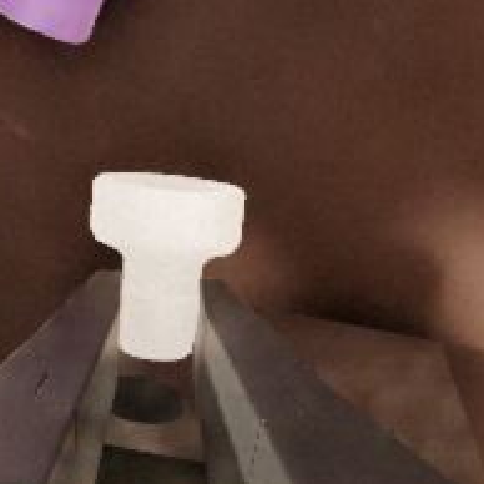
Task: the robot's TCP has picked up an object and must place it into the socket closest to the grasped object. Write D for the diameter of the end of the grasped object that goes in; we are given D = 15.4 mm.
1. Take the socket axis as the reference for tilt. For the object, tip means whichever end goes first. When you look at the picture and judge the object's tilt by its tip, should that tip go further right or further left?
The tip should go further left.
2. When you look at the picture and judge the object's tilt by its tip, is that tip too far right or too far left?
The tip is too far right.
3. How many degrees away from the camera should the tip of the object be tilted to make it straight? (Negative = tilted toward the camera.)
10°
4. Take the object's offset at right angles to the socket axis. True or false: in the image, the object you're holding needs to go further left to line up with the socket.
True
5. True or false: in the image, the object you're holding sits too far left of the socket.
False
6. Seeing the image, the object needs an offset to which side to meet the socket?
The left
